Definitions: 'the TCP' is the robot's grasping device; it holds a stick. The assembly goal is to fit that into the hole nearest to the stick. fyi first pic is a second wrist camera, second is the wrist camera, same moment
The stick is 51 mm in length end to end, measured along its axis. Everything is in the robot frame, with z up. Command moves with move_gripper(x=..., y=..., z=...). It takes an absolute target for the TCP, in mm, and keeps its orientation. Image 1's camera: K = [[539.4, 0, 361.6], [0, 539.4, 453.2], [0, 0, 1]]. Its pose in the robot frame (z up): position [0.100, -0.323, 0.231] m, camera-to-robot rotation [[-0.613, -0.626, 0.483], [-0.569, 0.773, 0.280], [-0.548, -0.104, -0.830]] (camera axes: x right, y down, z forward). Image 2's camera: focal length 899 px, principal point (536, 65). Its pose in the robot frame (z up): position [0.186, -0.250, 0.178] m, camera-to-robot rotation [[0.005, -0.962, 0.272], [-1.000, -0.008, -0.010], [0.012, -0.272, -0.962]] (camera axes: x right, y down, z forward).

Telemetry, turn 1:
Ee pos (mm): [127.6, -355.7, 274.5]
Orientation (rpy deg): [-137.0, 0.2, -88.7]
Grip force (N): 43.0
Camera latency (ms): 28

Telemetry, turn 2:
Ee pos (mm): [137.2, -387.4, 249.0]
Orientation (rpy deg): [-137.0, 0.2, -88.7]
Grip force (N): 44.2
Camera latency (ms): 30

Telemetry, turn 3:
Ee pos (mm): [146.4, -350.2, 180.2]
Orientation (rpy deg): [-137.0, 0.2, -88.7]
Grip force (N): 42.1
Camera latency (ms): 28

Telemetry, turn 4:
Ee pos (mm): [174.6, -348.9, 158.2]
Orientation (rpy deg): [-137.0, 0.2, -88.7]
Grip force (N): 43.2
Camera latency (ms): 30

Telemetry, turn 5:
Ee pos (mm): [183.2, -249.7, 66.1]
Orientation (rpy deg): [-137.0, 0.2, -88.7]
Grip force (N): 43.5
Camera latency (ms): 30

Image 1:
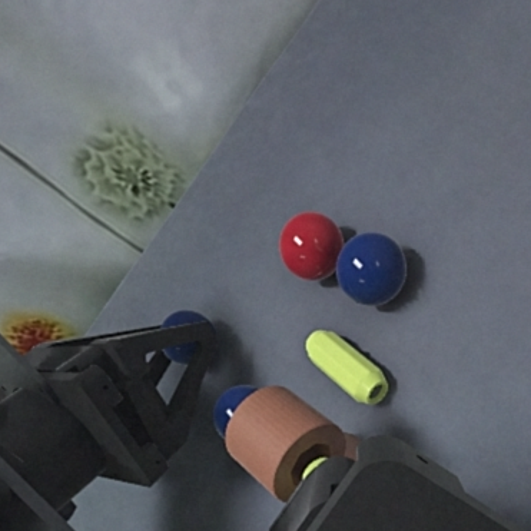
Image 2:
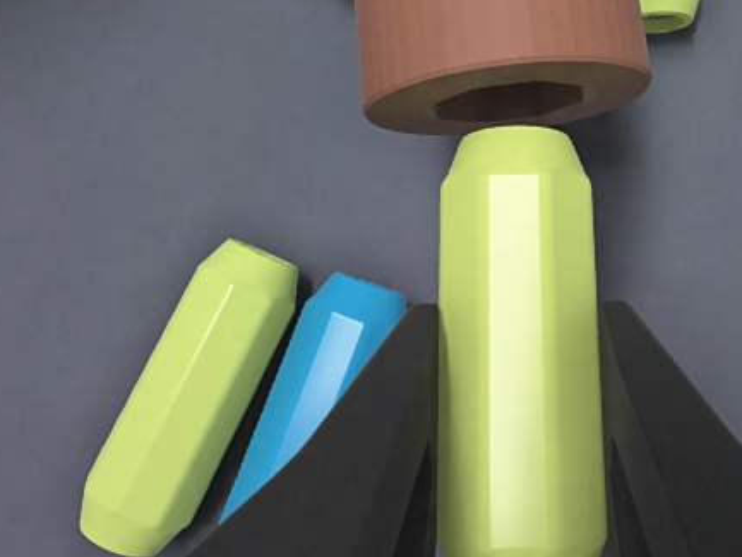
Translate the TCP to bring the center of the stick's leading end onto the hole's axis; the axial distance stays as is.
move_gripper(x=183.2, y=-249.5, z=64.4)
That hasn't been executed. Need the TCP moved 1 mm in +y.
move_gripper(x=183.2, y=-248.7, z=66.1)
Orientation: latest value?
[-137.0, 0.2, -88.7]
